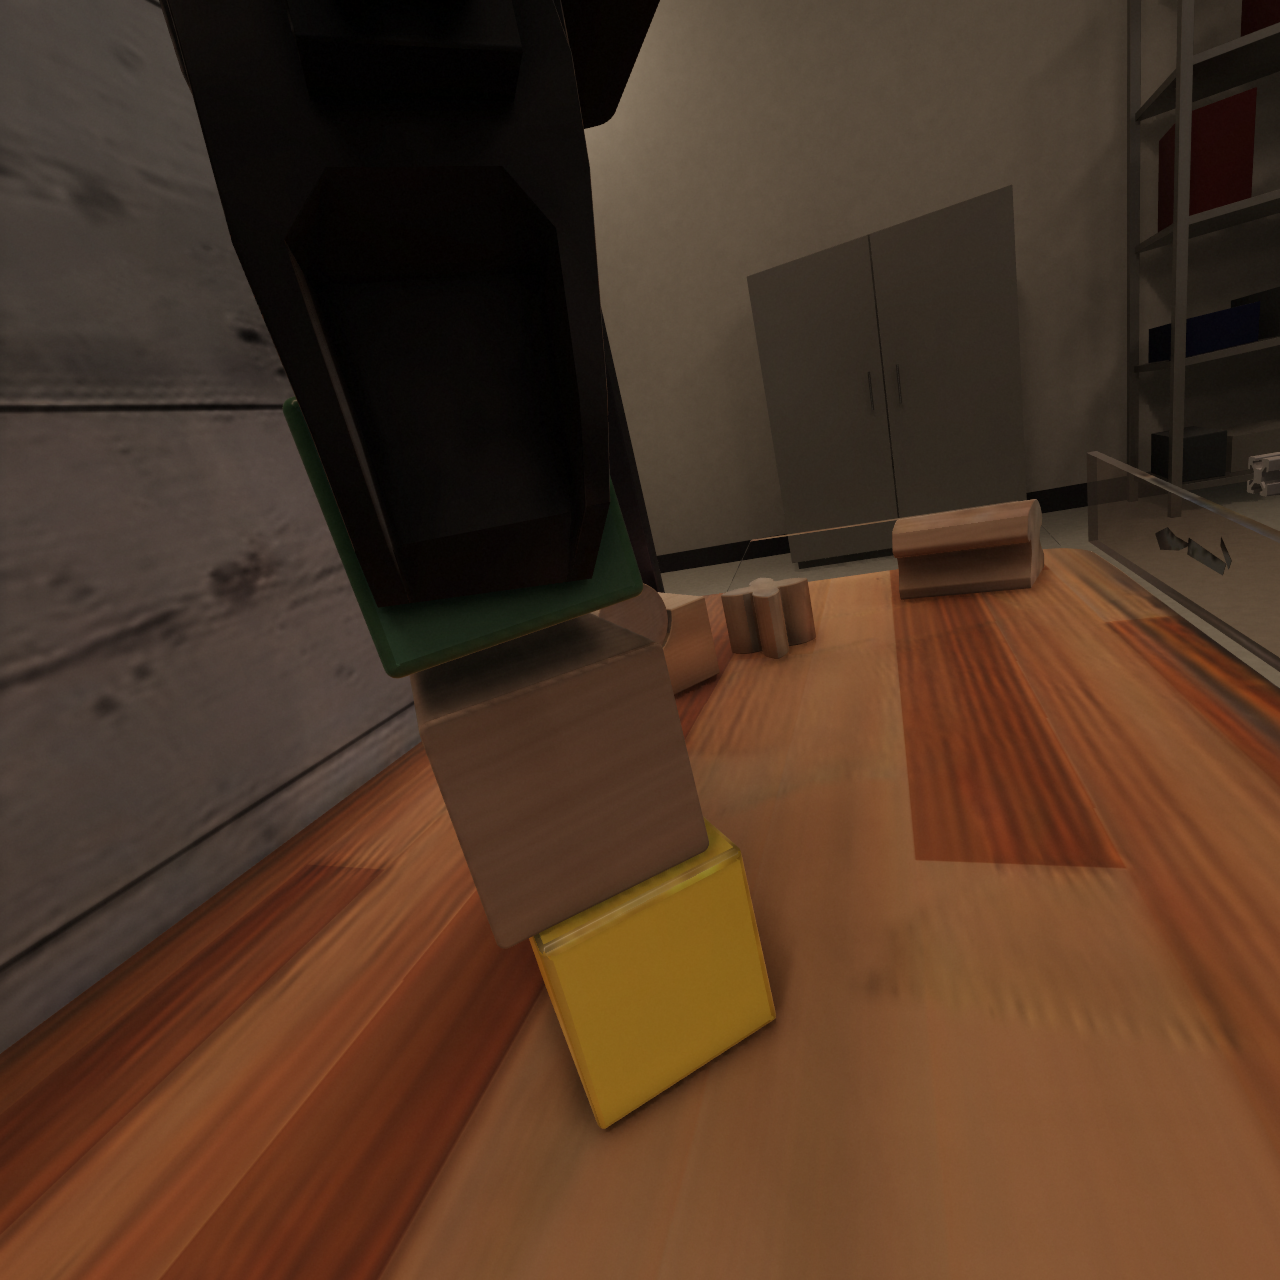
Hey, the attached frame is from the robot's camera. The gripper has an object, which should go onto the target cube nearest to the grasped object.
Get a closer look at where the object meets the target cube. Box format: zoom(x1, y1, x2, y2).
zoom(230, 430, 770, 970)
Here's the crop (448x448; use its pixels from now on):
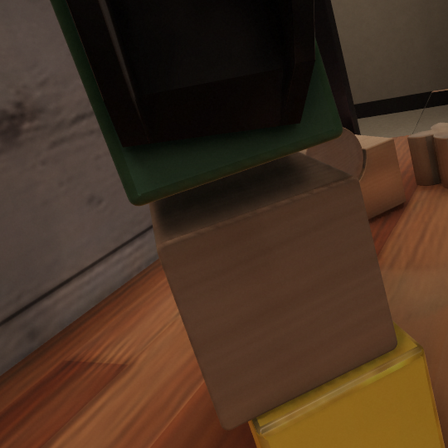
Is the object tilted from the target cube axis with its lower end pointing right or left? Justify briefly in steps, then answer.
Lower end at (233, 164)
10 mm back along its center line: (211, 102)
If it were straight, that would be at (214, 102)
The difference has a component of 2.7 px left
At about 6.79 px/mm, that's 2.7 / 6.79 = 0.4 mm
Its upper end leans asin(0.4 / 10) = 2° that way, so its lower end points right
=> right
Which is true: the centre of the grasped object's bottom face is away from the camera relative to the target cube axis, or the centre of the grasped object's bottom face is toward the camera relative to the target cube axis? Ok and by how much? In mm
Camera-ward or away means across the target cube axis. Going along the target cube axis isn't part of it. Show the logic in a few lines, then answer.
Lower end at (233, 164), target cube at (240, 185)
Gap along the axis ≈ 4.0 mm
Pushed straight on, it lands at (240, 188)
Its miss has a component of 3.1 px toward the camera
Scale that way ≈ 1.59 px/mm
Offset = 3.1 / 1.59 = 1.9 mm
=> toward, 1.9 mm
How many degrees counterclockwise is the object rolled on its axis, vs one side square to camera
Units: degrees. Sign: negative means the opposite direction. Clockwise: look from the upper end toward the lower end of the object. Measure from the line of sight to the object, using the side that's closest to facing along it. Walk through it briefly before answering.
Across its lower end, its midline runs from (138, 197) to (318, 135)
Square to the camera, that would run from (139, 195) to (320, 136)
So it's rolled about 5° counterclockwise
=> 5
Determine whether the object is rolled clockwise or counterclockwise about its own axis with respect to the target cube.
clockwise
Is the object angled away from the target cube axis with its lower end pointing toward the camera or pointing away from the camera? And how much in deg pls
toward, 7°
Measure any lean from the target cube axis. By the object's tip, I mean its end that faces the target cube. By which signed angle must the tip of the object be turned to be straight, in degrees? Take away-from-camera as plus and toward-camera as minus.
+7°
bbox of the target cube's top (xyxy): [145, 147, 359, 246]
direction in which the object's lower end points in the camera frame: [0.29, 0.94, 0.17]
